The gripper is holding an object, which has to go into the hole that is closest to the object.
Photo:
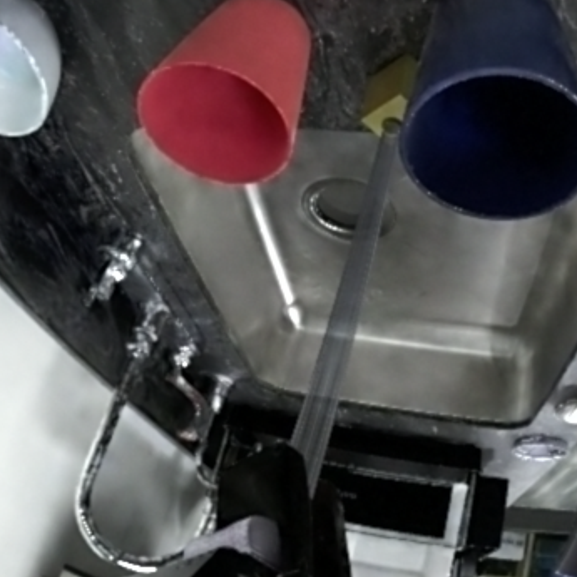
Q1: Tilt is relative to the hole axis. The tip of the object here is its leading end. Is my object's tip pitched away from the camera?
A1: Yes.
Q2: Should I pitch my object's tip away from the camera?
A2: No.
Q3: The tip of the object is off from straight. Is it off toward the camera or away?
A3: away
